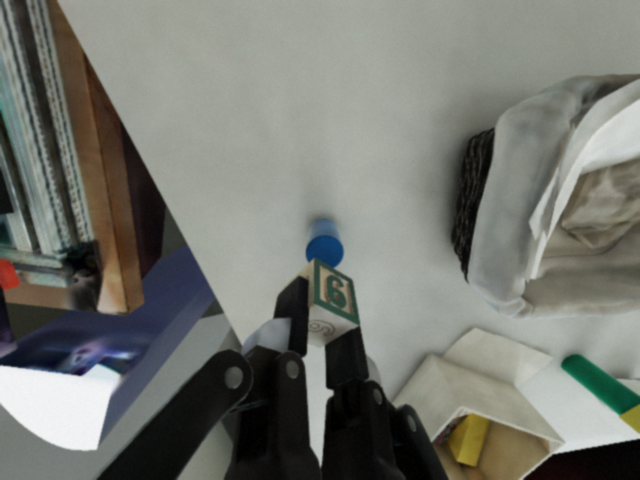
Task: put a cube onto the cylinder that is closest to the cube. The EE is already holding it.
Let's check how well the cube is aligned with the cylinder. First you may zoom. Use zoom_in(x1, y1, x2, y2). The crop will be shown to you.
zoom_in(250, 190, 400, 340)
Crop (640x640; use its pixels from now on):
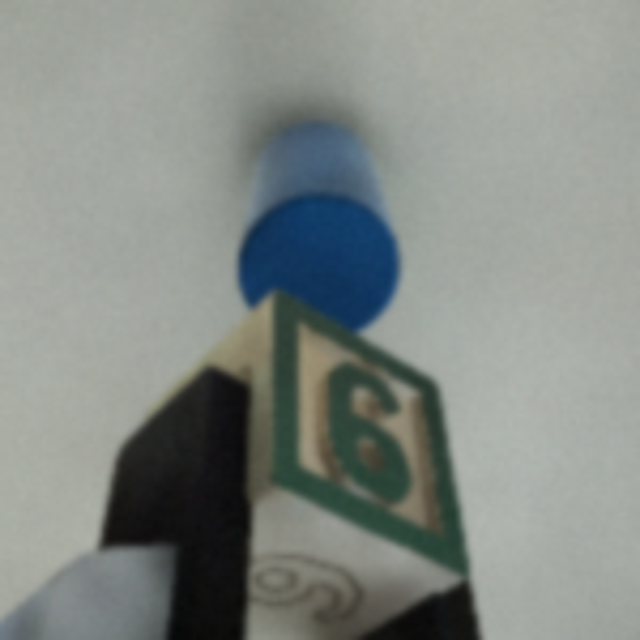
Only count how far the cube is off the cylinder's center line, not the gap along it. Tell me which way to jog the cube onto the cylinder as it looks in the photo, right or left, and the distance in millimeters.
Right, 5 millimeters
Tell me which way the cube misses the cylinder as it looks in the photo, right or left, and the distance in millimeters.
Left, 5 millimeters
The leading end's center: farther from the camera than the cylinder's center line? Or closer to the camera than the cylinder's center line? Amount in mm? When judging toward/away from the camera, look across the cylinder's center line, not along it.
Farther, 5 mm
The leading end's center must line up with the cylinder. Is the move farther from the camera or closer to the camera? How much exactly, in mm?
Closer, 5 mm
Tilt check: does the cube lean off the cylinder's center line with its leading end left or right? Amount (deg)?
Left, 1°
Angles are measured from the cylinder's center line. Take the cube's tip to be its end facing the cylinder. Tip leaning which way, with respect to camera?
Toward the camera.
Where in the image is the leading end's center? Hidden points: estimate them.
[290, 394]
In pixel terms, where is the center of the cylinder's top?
[318, 272]
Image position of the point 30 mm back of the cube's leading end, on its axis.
[291, 590]
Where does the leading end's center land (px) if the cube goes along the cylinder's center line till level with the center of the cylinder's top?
[293, 300]
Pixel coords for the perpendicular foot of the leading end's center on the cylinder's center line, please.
[323, 360]
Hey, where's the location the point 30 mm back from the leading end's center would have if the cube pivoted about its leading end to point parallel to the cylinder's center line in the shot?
[287, 527]
